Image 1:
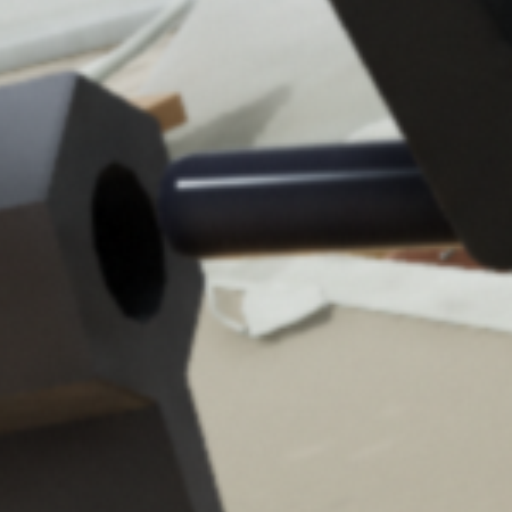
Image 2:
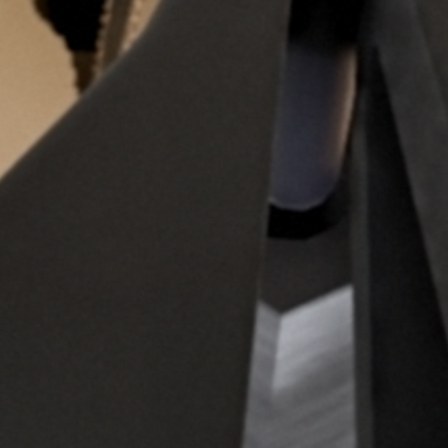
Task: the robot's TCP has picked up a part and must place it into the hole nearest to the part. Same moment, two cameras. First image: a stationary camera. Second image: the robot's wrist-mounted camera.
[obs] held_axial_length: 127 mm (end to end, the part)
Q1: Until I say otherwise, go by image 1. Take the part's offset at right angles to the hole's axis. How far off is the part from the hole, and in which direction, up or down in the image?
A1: 1.8 mm up

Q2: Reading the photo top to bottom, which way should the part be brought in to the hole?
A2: Toward the bottom

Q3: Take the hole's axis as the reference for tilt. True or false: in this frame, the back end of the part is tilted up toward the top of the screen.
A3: False

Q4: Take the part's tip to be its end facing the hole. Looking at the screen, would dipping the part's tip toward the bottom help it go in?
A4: Yes
